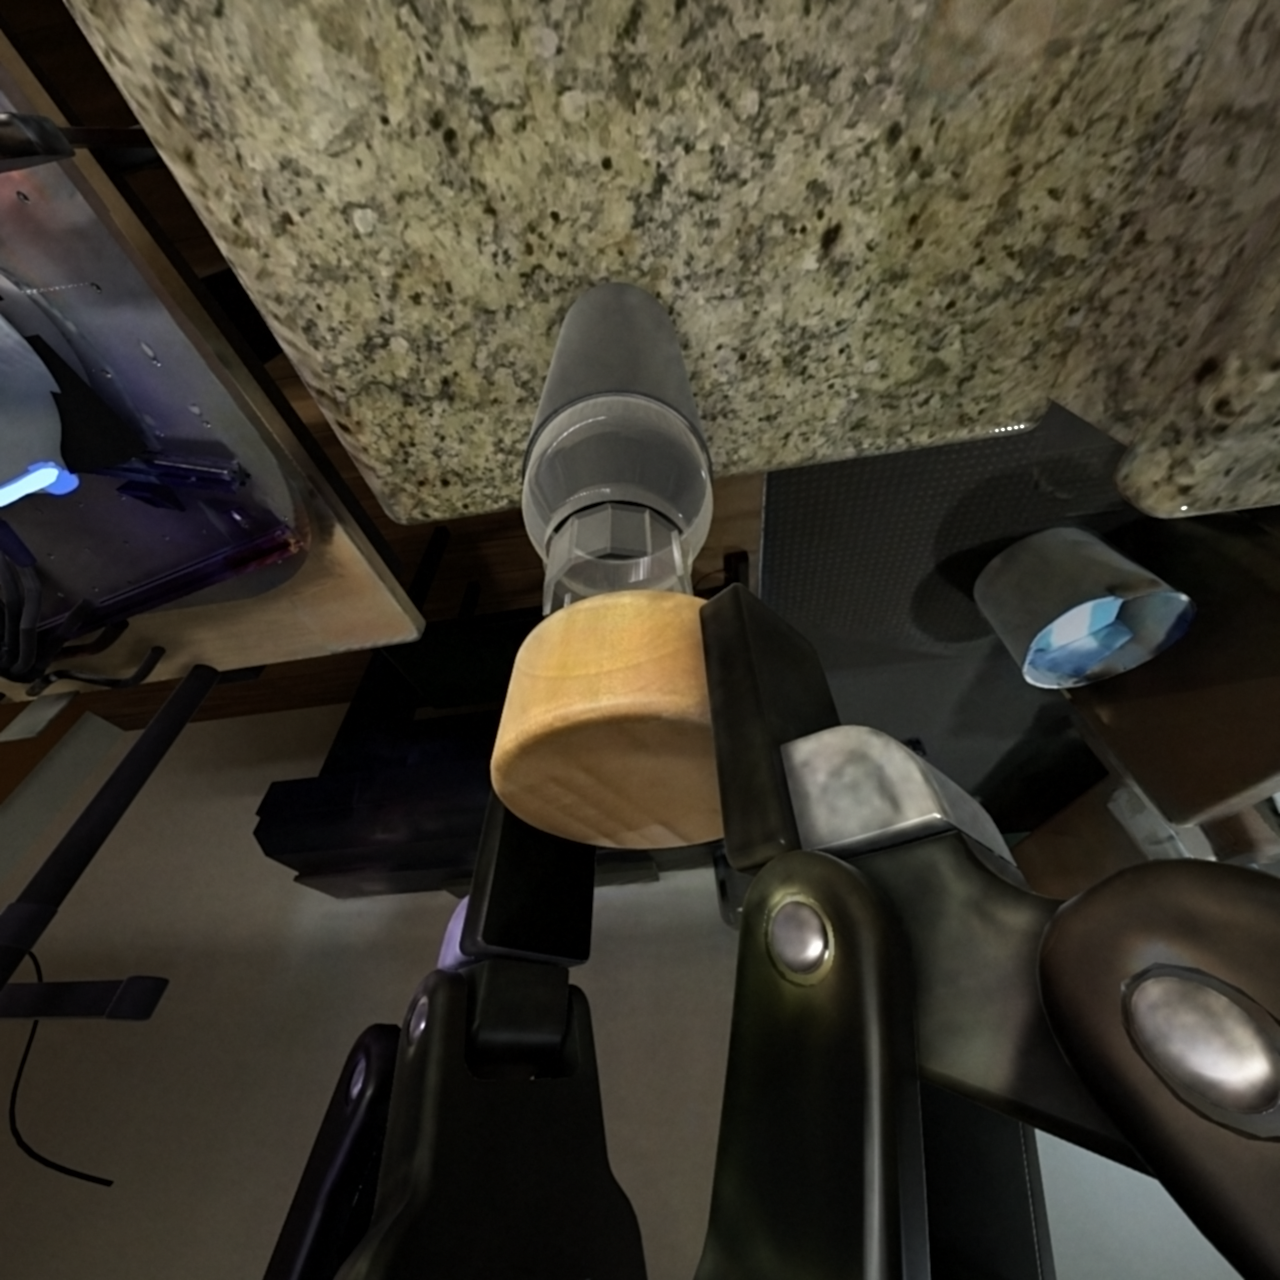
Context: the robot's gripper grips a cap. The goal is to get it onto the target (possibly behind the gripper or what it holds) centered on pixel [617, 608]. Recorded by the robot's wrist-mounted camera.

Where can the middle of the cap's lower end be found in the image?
[642, 684]

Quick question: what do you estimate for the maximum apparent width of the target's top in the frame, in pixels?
150

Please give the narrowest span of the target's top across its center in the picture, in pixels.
110

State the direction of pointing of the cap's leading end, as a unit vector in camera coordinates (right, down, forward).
[0.00, -0.72, 0.69]

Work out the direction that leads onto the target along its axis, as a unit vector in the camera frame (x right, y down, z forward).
[-0.03, -0.74, 0.67]

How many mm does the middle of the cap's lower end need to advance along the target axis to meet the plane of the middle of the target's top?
41.1 mm

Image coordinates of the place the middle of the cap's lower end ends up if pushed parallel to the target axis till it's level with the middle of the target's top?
[637, 555]

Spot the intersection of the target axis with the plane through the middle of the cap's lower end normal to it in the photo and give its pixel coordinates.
[617, 734]

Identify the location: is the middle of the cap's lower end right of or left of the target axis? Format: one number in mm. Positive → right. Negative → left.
5.6

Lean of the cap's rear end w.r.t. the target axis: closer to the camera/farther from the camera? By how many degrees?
1.4° closer

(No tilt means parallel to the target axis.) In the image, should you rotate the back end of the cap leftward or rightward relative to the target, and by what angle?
Rightward, 1.5°

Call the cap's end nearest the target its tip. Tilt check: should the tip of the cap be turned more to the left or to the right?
left

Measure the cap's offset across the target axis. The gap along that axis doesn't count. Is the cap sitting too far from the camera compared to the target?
No
